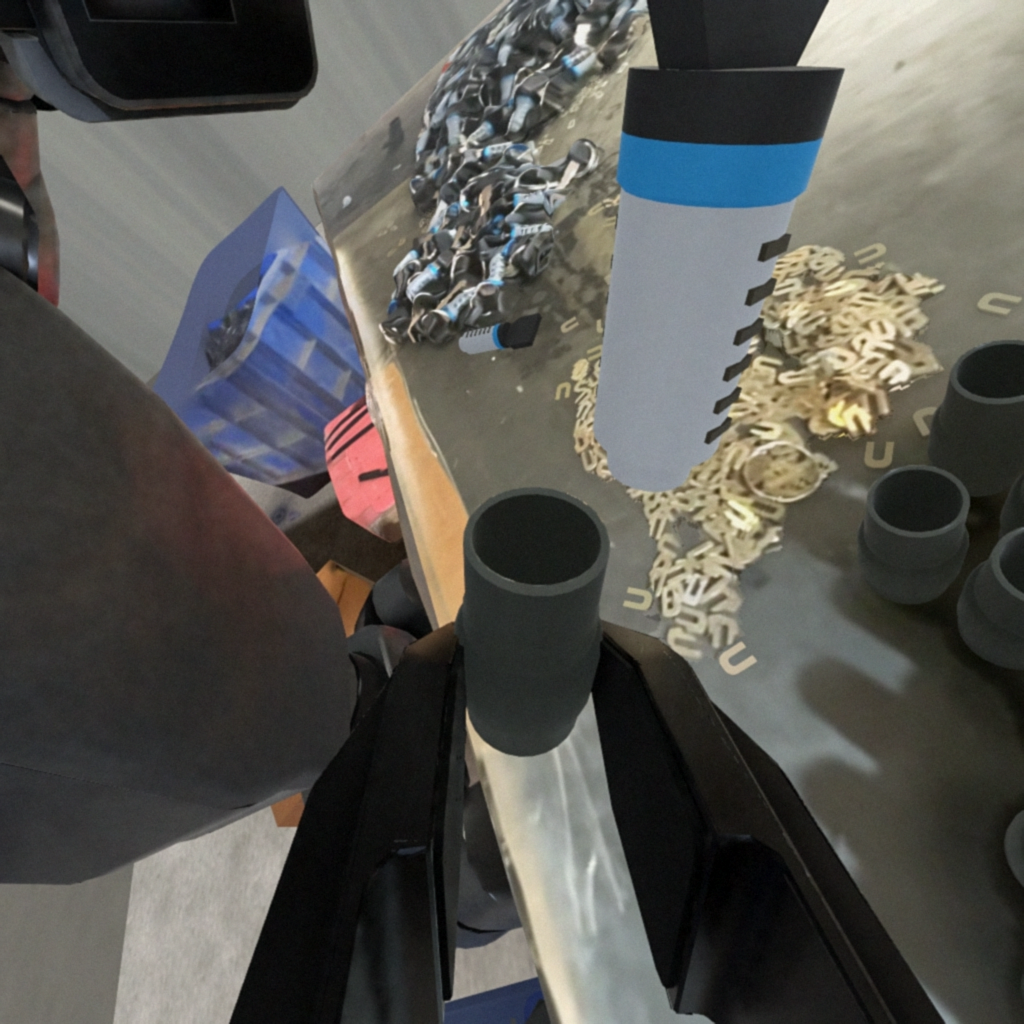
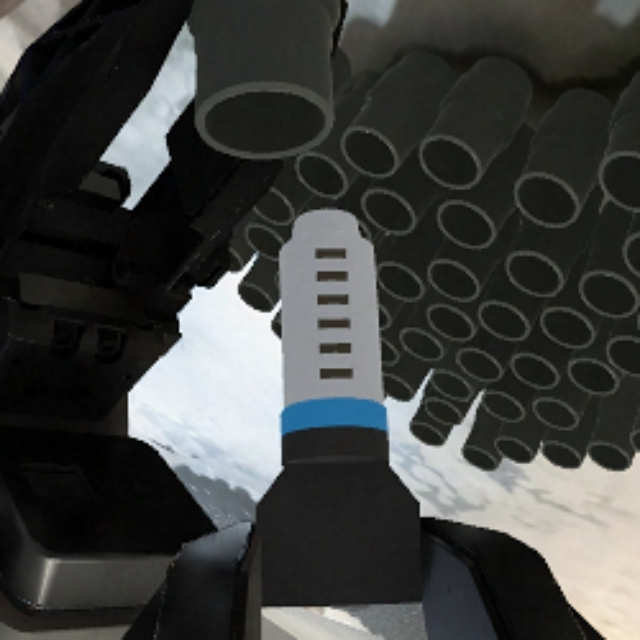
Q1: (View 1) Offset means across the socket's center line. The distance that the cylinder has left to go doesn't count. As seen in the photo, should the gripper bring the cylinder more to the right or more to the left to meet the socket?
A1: It should bring it more to the left.
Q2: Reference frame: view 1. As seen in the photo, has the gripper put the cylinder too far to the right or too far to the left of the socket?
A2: It has put it too far to the right.
